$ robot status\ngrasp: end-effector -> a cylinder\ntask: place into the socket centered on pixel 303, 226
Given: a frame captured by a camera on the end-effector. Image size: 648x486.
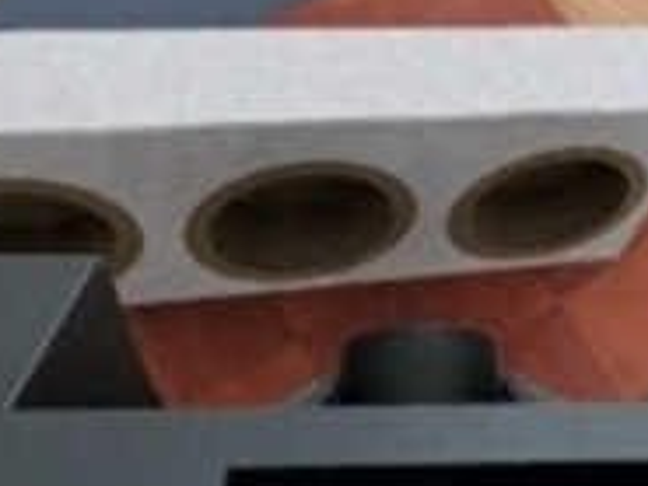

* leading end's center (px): (421, 348)
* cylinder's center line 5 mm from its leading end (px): (420, 378)
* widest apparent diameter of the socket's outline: 190 px
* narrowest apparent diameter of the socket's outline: 95 px
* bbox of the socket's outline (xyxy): [207, 174, 395, 272]
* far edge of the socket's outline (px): (312, 269)
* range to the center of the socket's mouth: 17.0 cm
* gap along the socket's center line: 23.2 mm
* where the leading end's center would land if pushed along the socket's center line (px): (401, 233)

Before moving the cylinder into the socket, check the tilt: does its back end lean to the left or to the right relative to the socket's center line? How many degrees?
10° left

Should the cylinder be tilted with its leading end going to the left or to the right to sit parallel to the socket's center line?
left

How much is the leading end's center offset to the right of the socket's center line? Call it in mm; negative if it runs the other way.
18.2

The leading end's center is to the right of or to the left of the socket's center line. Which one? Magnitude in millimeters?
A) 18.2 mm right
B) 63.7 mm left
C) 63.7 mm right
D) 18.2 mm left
A

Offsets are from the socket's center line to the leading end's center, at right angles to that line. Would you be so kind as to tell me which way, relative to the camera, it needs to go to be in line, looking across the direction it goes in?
Toward the camera

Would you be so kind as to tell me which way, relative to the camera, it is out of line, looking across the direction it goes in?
Away from the camera

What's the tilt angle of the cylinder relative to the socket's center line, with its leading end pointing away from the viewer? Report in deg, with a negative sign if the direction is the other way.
-6

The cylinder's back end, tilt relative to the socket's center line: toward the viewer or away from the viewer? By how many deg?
6° away
